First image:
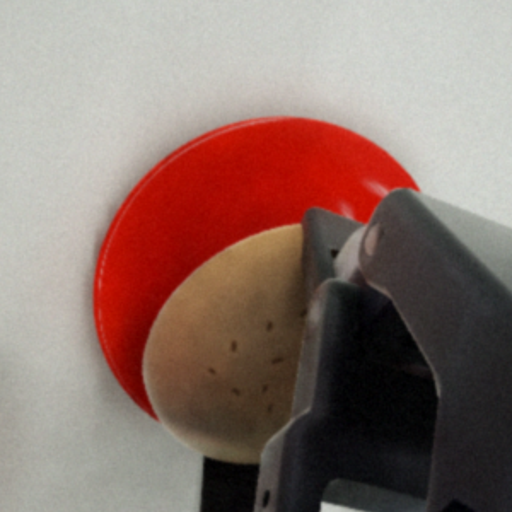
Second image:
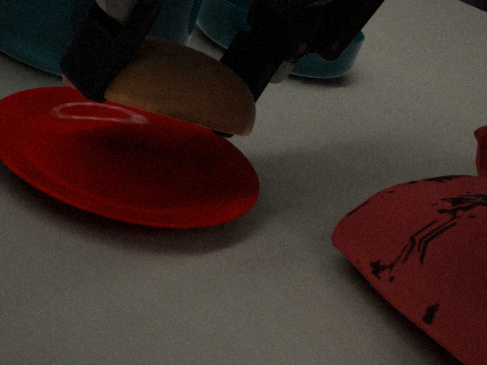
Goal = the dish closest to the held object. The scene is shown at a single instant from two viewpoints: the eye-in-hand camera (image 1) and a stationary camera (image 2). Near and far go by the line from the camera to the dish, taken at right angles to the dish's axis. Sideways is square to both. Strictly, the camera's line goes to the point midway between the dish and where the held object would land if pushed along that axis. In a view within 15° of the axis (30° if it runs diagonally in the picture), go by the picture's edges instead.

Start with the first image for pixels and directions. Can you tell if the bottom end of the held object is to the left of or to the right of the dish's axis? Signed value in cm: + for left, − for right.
+0.4
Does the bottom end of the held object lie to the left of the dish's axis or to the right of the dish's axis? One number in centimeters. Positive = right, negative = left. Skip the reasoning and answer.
-0.4
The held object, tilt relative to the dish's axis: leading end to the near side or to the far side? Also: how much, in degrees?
20° to the near side
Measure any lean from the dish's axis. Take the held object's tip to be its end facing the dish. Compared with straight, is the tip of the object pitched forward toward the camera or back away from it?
The tip is pitched forward toward the camera.
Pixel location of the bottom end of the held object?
[275, 331]
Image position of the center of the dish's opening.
[274, 300]
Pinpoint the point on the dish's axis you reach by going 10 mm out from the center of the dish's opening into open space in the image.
[283, 314]
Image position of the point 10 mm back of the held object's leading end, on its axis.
[290, 358]
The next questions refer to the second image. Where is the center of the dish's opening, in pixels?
[133, 149]
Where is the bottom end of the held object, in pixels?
[155, 112]
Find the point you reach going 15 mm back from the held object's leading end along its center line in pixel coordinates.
[167, 71]
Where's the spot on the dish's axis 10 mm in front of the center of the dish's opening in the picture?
[140, 124]
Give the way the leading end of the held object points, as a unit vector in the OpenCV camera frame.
[-0.30, 0.95, 0.10]
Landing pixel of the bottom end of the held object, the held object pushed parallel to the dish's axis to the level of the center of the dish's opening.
[144, 152]
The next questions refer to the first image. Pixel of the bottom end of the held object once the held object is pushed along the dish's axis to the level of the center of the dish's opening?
[261, 306]
